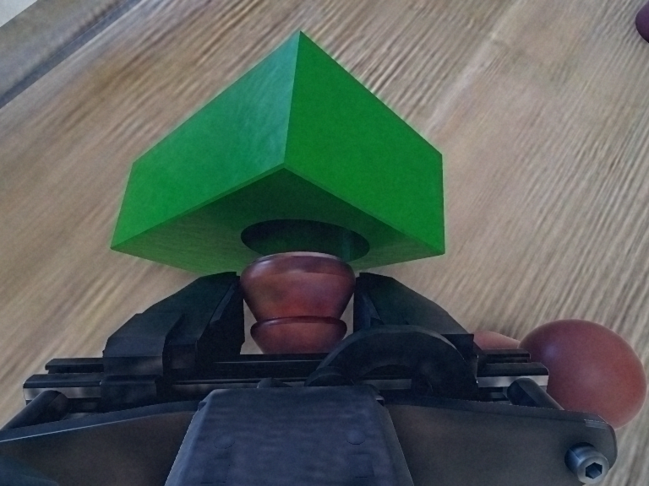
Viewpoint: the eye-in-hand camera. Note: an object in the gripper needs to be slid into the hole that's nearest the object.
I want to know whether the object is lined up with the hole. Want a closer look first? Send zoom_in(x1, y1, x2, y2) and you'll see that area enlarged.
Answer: zoom_in(150, 110, 410, 370)
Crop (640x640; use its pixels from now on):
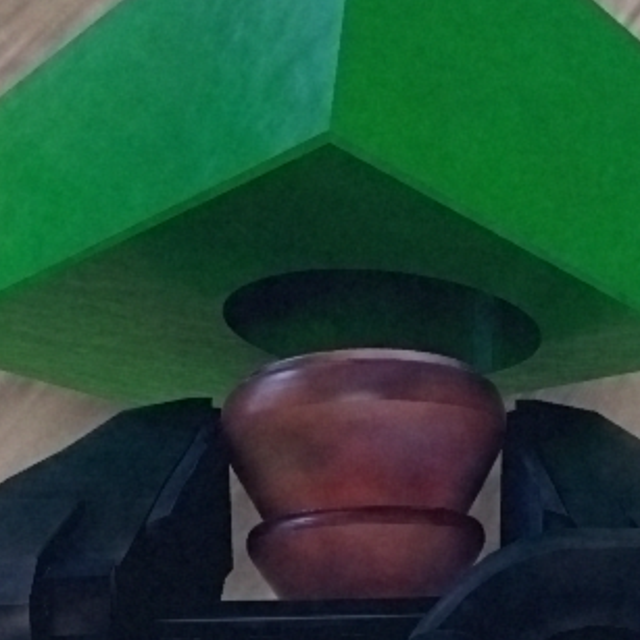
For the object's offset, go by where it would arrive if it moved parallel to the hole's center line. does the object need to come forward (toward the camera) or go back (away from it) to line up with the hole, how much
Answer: forward, 7.5 mm
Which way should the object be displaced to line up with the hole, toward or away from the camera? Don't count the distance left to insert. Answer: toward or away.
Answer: toward
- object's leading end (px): x=363, y=384
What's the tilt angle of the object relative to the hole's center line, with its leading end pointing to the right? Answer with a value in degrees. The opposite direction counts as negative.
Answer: -6.6
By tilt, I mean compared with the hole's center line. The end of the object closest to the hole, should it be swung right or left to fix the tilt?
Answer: It should be swung right.
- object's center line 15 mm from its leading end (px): x=366, y=505
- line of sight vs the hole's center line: 70.5 degrees
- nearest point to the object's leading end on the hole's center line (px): x=379, y=367
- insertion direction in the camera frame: [0.07, -0.94, 0.34]
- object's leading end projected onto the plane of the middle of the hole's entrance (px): x=366, y=350
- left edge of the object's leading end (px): x=241, y=386
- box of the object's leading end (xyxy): [241, 347, 483, 414]
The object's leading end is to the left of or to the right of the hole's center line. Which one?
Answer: left
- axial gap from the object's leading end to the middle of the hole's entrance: 4.4 mm
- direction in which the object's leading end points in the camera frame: [-0.04, -0.94, 0.33]
